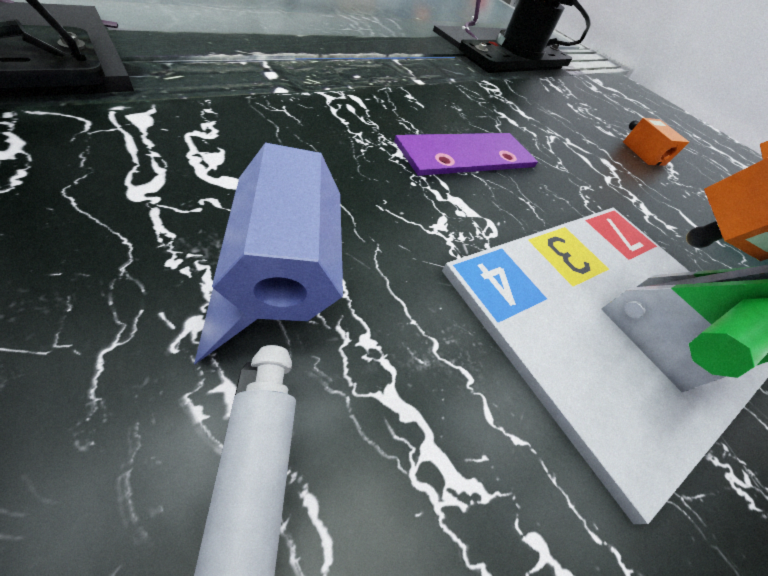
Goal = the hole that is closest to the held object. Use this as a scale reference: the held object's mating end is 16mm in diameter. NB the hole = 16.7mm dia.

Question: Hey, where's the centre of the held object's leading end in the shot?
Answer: (274, 350)

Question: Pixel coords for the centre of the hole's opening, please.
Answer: (280, 292)

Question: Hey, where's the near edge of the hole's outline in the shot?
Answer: (282, 277)

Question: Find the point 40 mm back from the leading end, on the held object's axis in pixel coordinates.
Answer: (245, 514)

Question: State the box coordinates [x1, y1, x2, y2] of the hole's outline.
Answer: [253, 277, 306, 306]

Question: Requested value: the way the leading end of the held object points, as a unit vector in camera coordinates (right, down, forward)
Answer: [-0.02, -0.83, 0.55]

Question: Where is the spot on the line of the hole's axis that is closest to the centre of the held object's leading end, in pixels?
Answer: (275, 347)

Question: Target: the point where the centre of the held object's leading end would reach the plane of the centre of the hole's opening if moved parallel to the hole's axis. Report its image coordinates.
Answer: (279, 296)

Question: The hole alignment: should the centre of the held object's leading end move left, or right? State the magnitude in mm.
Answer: Right, 0.1 mm

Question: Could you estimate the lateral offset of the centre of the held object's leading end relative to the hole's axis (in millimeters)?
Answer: 1.9 mm
